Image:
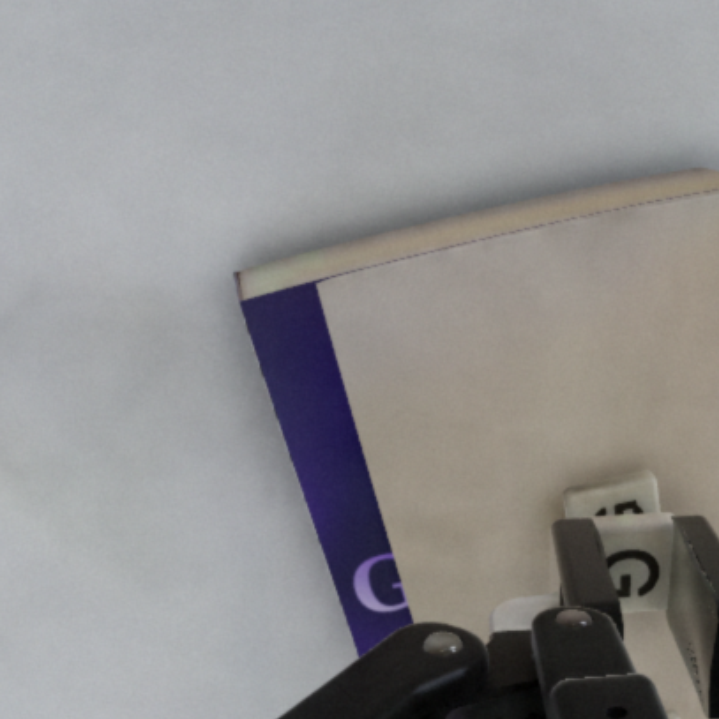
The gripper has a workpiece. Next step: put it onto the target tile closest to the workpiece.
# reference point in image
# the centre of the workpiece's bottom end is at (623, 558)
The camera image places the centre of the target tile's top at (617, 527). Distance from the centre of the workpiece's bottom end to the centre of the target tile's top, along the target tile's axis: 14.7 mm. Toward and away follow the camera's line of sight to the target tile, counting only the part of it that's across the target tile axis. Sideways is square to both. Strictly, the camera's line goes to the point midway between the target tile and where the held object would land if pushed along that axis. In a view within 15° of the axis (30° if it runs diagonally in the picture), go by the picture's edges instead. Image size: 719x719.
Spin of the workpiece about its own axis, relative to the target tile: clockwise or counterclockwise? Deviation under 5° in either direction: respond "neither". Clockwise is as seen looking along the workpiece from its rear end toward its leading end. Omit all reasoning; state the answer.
Clockwise
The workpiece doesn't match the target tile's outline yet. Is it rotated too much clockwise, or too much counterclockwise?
It's rotated too much clockwise.
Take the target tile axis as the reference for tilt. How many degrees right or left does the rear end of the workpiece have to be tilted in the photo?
4.7° right.
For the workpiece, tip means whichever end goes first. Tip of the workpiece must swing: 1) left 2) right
1
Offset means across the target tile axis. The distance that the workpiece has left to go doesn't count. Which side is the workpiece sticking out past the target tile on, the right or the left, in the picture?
left
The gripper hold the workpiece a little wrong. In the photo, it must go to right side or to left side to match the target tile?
Right side
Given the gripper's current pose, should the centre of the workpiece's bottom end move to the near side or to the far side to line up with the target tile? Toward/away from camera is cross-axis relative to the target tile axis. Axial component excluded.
Far side
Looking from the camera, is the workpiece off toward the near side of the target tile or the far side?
Near side
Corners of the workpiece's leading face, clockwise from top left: (573, 516), (675, 510), (670, 596), (573, 603)
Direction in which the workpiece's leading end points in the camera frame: [-0.02, -0.45, 0.89]
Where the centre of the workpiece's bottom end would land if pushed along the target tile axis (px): (606, 521)
